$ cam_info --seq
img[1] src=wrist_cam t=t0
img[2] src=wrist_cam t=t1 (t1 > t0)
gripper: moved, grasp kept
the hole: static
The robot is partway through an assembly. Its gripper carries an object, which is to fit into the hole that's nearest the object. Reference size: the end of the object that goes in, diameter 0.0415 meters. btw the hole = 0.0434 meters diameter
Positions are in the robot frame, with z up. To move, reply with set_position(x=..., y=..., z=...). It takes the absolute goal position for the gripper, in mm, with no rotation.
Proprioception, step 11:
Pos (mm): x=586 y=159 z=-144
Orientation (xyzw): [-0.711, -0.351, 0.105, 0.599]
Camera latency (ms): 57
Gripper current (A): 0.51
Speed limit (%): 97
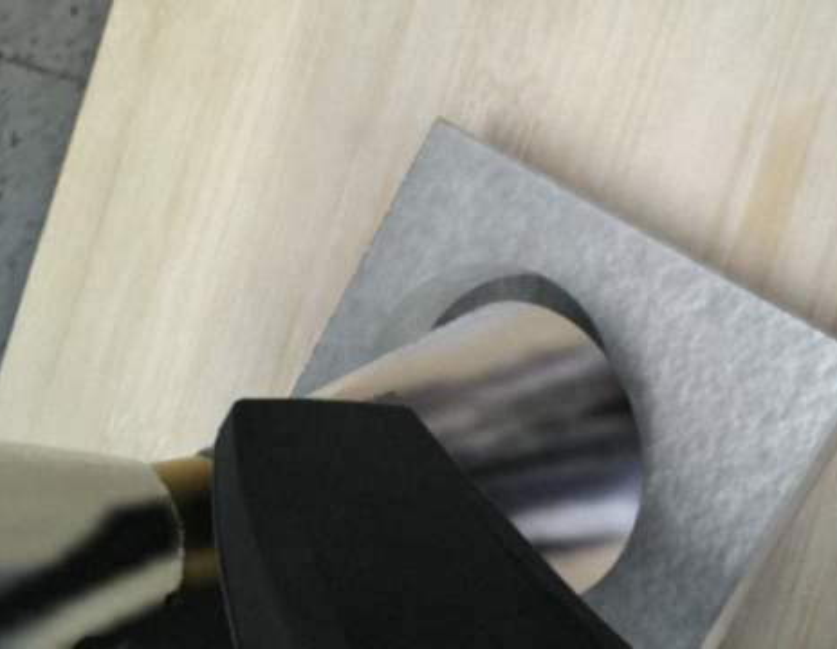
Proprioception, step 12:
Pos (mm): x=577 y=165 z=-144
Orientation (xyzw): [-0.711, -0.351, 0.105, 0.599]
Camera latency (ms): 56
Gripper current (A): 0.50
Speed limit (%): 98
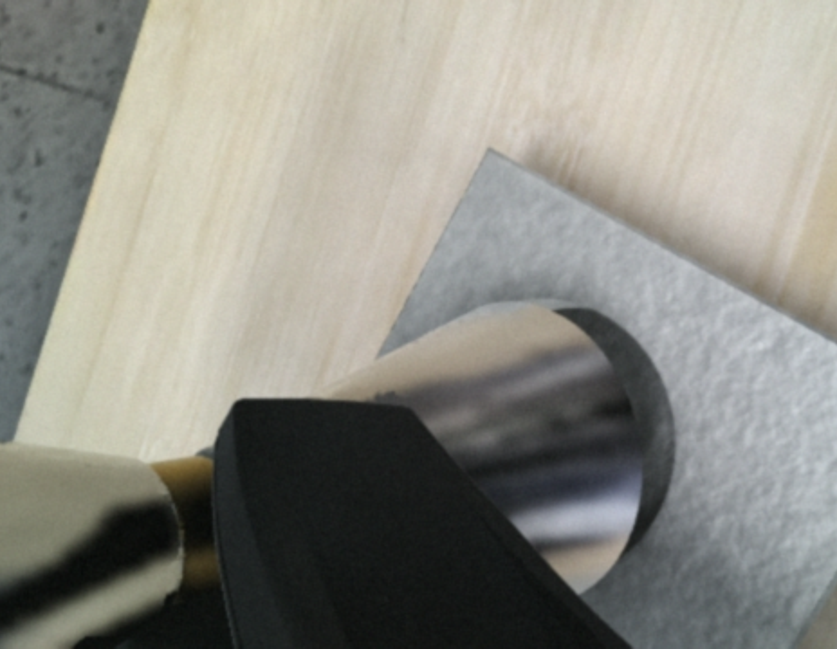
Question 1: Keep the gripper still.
set_position(x=577, y=165, z=-144)
